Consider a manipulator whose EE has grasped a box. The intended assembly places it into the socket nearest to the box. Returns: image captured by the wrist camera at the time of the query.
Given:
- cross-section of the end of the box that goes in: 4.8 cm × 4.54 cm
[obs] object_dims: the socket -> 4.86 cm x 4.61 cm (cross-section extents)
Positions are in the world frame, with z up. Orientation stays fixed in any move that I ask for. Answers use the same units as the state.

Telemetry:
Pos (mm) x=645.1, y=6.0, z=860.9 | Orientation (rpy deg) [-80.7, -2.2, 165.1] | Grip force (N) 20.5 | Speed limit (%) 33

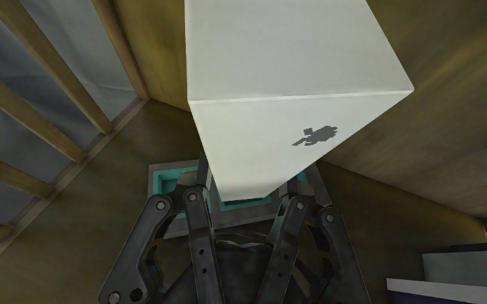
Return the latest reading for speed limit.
33%
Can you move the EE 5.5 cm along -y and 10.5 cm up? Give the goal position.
x=645.1, y=-49.0, z=965.9
